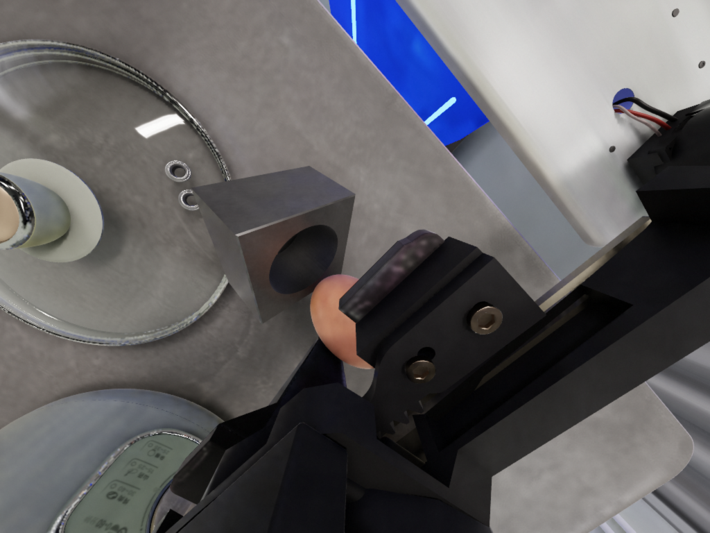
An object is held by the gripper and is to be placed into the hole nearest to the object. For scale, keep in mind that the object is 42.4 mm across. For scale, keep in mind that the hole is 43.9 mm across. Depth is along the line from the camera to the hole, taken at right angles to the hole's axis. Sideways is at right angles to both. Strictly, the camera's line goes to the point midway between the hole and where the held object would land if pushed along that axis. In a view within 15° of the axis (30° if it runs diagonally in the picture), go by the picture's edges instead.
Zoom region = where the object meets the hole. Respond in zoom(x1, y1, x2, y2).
zoom(230, 200, 400, 370)
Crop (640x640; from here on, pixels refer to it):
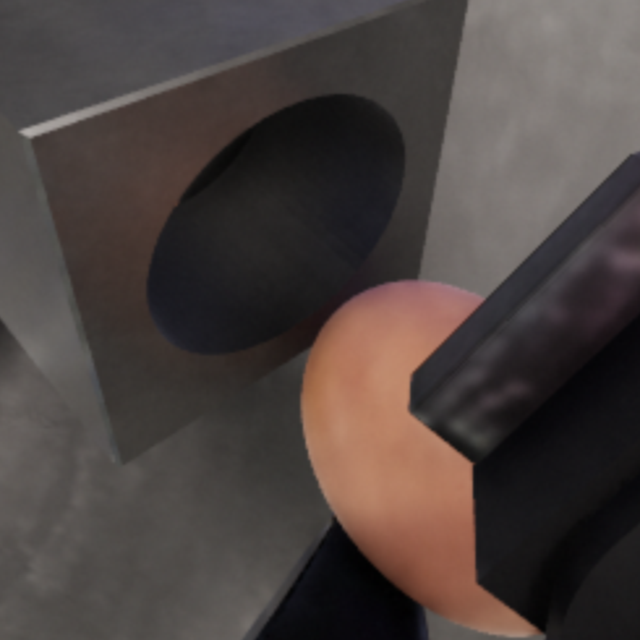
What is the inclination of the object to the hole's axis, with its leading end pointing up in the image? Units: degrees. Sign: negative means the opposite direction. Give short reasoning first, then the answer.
Leading end at (350, 309)
10 mm back along its center line: (384, 352)
If it were straight, that would be at (389, 345)
The difference has a component of 8.5 px down in the image
At about 6.05 px/mm, that's 8.5 / 6.05 = 1.4 mm
Its rear end leans asin(1.4 / 10) = 8° that way, so its leading end points up in the image
Final answer: 8
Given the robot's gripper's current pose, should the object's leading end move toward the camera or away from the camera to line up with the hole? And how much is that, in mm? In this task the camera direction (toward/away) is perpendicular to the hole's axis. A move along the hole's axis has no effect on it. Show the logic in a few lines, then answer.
Leading end at (350, 309), hole at (291, 232)
Gap along the axis ≈ 1.0 mm
Pushed straight in, it lands at (347, 306)
Its miss has a component of 90.8 px away from the camera
Scale that way ≈ 3.26 px/mm
Offset = 90.8 / 3.26 = 27.9 mm
Final answer: Toward, 27.9 mm
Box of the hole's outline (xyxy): [147, 94, 404, 354]
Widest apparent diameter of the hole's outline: 317 px
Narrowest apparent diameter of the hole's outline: 182 px
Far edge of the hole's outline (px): (345, 284)
